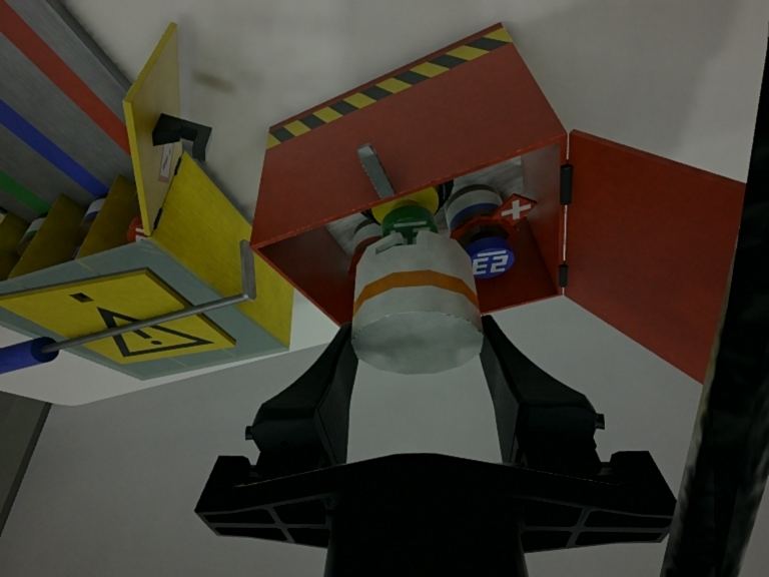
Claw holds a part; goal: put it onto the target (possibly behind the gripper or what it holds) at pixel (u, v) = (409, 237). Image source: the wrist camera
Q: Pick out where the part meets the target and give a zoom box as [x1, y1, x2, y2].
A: [300, 150, 540, 390]
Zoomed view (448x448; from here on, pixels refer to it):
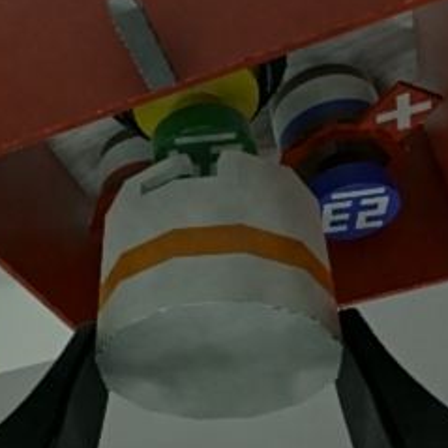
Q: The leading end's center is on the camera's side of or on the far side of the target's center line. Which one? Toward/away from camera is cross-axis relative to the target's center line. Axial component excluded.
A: far side
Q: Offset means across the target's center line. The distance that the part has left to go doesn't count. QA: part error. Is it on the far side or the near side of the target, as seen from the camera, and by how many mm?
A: Far side, 5.0 mm
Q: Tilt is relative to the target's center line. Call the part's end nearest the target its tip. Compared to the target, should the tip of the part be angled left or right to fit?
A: Left.
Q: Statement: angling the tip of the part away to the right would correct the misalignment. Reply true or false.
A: false
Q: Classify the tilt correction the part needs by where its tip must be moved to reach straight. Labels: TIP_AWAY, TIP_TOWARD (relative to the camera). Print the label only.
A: TIP_TOWARD
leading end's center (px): (211, 226)
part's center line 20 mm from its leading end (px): (214, 280)
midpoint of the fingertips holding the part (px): (218, 337)
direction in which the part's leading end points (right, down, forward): [0.01, -0.80, 0.61]
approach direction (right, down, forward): [-0.07, -0.83, 0.56]
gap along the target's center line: 20.5 mm
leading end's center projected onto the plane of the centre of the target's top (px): (204, 174)
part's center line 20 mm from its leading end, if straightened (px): (220, 282)
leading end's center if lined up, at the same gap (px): (213, 215)
